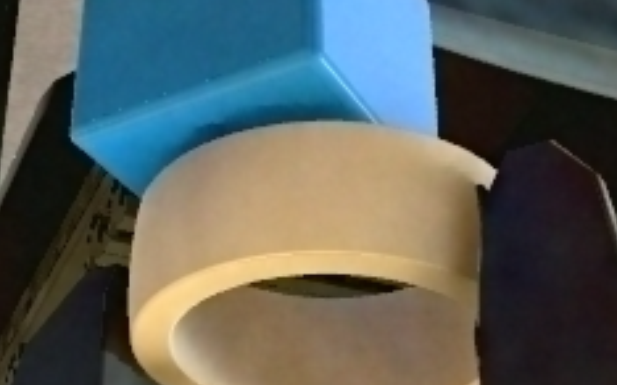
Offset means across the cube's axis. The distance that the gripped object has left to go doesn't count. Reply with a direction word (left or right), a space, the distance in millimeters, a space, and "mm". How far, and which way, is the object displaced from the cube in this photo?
right 7.1 mm
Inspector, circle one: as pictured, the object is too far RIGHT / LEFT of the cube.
Right
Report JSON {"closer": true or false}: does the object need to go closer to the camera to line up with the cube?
{"closer": true}
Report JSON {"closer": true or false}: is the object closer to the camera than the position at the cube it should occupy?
{"closer": false}
